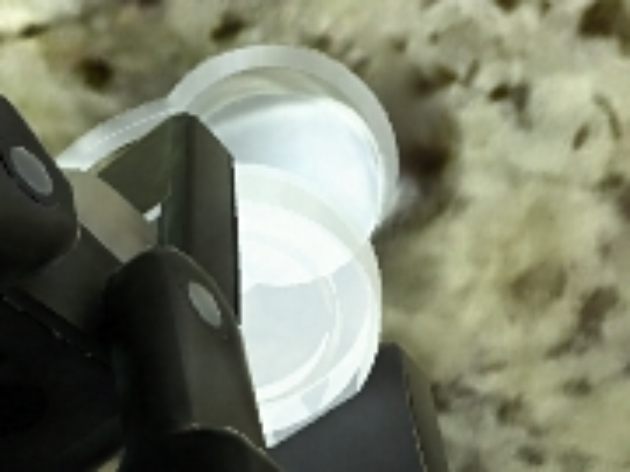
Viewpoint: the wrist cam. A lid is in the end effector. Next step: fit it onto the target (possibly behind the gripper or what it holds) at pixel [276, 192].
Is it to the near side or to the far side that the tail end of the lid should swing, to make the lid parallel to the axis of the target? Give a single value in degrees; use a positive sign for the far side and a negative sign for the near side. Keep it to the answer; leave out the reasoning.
-2
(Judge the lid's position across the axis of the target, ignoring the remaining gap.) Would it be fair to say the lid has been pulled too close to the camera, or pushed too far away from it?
pushed
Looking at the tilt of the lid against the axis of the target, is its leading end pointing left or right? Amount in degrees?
right, 4°
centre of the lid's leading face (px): (234, 294)
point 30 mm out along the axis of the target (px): (293, 312)
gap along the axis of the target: 0.022 m
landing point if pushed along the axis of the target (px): (227, 207)
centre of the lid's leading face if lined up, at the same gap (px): (288, 277)
